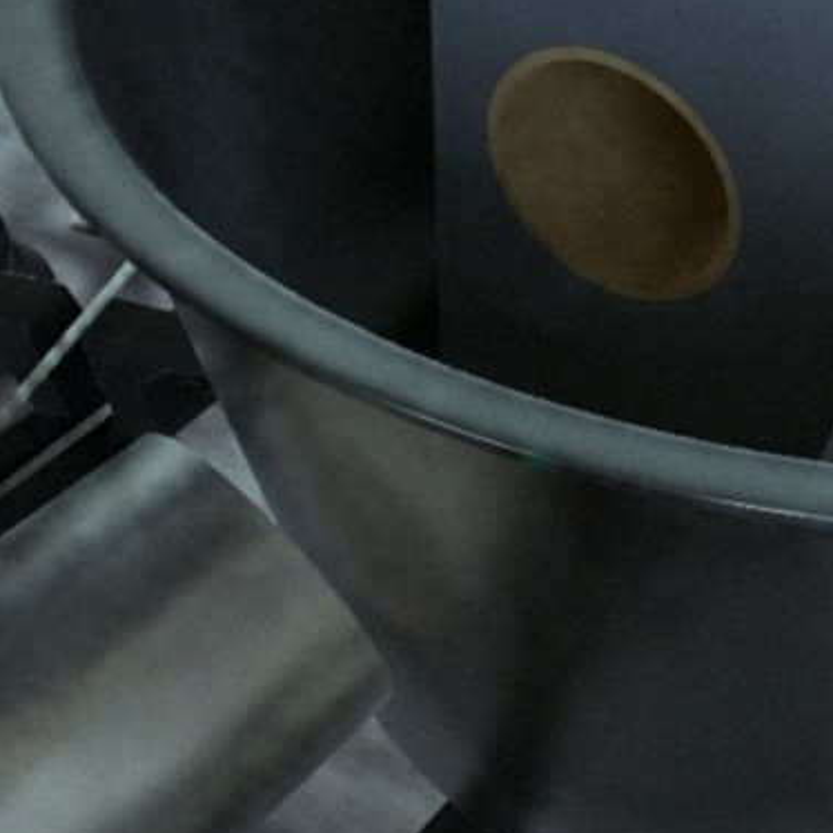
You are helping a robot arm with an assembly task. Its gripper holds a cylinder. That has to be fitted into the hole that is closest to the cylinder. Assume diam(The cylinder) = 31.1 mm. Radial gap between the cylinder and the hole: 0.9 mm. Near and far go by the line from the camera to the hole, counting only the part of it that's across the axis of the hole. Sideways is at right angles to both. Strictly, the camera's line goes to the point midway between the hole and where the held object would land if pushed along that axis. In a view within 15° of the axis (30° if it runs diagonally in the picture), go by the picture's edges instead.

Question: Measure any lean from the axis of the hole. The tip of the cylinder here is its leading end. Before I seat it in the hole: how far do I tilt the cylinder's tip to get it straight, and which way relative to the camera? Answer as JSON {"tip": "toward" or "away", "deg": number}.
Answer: {"tip": "away", "deg": 9}
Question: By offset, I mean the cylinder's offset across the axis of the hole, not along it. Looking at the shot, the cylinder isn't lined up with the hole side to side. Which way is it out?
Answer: Right
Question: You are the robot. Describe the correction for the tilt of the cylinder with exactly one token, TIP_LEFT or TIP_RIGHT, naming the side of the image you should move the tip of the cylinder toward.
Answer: TIP_LEFT
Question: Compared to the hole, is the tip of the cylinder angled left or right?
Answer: Right.
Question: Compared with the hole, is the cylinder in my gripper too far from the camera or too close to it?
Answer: It's too close to the camera.
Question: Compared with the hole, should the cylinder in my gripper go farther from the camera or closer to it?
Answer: It should go farther from the camera.
